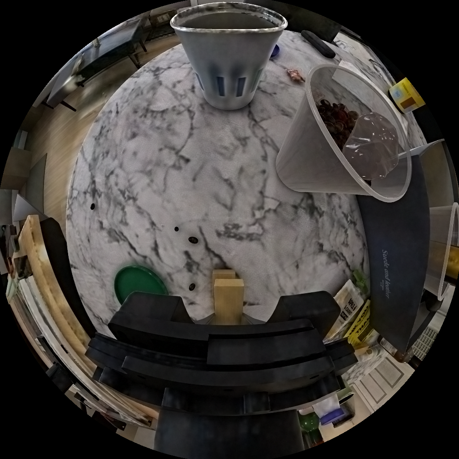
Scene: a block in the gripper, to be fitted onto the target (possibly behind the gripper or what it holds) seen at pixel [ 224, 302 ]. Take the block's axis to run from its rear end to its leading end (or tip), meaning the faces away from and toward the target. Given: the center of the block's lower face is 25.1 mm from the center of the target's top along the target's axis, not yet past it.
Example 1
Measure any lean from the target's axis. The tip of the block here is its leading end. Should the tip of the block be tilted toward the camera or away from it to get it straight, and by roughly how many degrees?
Away from the camera, 3°
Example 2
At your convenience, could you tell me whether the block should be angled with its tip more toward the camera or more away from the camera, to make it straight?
Away
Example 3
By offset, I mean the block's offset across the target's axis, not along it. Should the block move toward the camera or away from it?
away
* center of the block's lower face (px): (228, 310)
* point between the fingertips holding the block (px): (227, 316)
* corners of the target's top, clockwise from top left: (212, 273), (235, 273), (235, 326), (214, 326)
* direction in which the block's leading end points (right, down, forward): [0.00, -0.14, 0.99]
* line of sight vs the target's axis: 31°
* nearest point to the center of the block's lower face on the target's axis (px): (224, 315)
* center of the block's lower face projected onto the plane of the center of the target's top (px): (228, 298)
